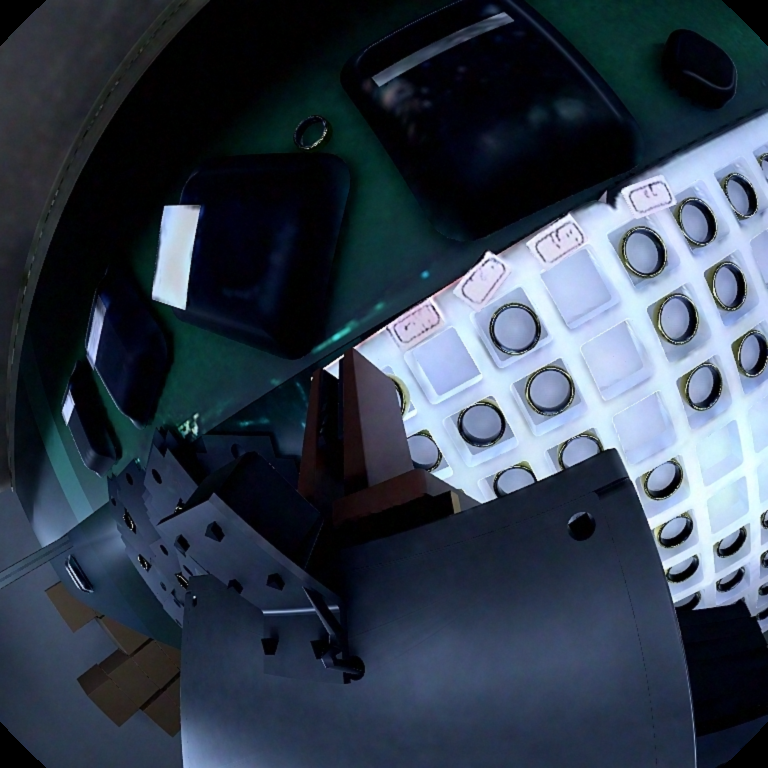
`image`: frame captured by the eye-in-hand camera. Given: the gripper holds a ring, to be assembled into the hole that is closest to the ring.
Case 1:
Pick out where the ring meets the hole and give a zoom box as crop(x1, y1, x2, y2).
crop(300, 330, 500, 530)
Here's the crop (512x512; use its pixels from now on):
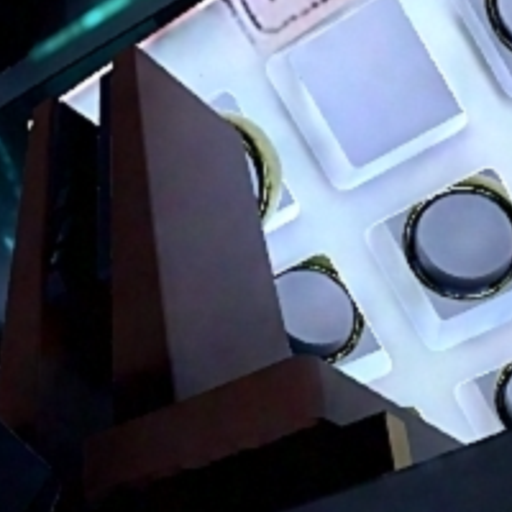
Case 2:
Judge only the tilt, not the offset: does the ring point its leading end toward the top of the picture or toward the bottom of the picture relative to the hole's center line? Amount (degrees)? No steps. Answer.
down, 4°
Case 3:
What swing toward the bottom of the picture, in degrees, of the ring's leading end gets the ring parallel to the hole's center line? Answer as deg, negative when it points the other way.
-4
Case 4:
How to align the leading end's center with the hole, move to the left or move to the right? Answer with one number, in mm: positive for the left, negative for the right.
+7.9
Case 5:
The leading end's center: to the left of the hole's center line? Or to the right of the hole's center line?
right
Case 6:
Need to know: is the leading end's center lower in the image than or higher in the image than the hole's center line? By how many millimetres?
higher, 6.0 mm
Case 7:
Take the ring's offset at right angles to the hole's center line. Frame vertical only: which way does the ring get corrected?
Toward the bottom
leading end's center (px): (219, 175)
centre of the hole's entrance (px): (206, 182)
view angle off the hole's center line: 27°
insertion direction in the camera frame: [0.35, -0.23, 0.91]
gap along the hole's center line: 14.3 mm
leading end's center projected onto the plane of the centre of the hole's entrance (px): (246, 155)
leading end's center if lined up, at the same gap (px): (177, 204)
